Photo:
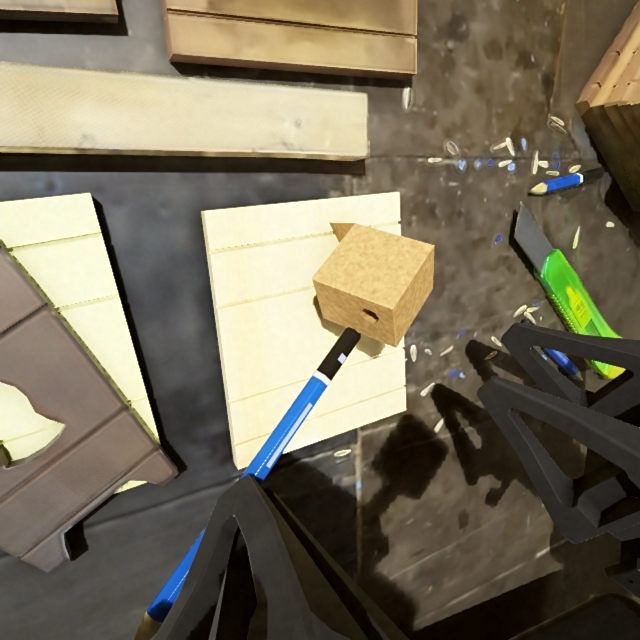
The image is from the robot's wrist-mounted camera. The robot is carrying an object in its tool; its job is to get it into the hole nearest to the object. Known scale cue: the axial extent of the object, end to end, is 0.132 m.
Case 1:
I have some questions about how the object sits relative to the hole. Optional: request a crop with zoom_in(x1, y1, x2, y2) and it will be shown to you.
zoom_in(290, 260, 410, 380)
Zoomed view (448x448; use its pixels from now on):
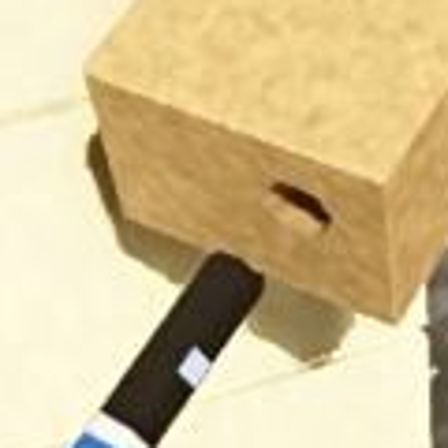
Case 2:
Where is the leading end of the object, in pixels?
[241, 264]
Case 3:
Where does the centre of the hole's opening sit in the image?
[297, 208]
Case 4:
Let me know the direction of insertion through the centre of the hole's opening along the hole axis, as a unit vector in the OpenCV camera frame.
[0.54, -0.73, 0.43]
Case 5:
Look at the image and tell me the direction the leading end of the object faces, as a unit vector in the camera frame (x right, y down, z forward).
[0.56, -0.77, 0.31]
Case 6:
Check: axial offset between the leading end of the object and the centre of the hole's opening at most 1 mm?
No
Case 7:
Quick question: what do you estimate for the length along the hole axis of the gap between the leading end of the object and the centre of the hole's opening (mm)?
11.6
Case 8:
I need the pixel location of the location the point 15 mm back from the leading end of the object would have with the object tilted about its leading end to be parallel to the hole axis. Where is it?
[169, 369]
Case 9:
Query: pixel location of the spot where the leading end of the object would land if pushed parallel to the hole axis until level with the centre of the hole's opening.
[293, 188]
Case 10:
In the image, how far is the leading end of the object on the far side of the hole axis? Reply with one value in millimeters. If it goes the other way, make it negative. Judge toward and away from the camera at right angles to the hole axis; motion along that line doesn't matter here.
-3.4
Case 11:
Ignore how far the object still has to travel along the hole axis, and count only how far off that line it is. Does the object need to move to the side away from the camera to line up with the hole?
Yes
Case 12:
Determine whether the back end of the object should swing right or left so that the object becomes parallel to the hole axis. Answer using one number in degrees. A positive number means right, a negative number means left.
0
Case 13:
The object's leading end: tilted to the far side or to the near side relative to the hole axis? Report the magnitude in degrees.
7° to the near side
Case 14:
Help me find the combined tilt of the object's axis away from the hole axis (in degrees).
7
